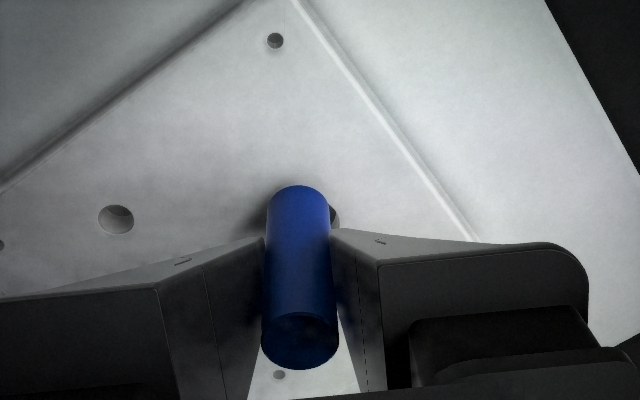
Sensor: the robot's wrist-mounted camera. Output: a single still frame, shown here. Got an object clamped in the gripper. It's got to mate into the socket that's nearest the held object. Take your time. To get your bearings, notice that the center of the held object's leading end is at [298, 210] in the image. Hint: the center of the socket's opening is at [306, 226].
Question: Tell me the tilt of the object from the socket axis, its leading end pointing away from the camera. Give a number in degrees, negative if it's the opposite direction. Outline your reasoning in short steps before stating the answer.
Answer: Leading end at [298, 210]
30 mm back along its center line: [299, 284]
If it were straight, that would be at [305, 279]
The difference has a component of 4.3 px away from the camera
At about 3.61 px/mm, that's 4.3 / 3.61 = 1.2 mm
Its back end leans asin(1.2 / 30) = 2° that way, so its leading end points toward the camera
Final answer: -2
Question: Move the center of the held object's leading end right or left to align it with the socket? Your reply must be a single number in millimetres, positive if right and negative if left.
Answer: 1.7
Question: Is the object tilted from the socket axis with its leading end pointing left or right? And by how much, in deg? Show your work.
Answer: Leading end at [298, 210]
30 mm back along its center line: [299, 284]
If it were straight, that would be at [305, 279]
The difference has a component of 7.2 px left
At about 4.46 px/mm, that's 7.2 / 4.46 = 1.6 mm
Its back end leans asin(1.6 / 30) = 3° that way, so its leading end points right
Final answer: 3 degrees right
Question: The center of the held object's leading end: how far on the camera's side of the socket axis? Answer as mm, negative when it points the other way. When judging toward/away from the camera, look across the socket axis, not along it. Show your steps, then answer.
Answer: Leading end at [298, 210], socket at [306, 226]
Gap along the axis ≈ 2.3 mm
Pushed straight in, it lands at [297, 206]
Its miss has a component of 21.1 px toward the camera
Scale that way ≈ 3.24 px/mm
Offset = 21.1 / 3.24 = 6.5 mm
Final answer: 6.5
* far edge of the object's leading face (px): [301, 235]
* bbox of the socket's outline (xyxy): [274, 198, 339, 253]
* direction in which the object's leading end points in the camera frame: [-0.03, -0.54, 0.84]
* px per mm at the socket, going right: 3.8
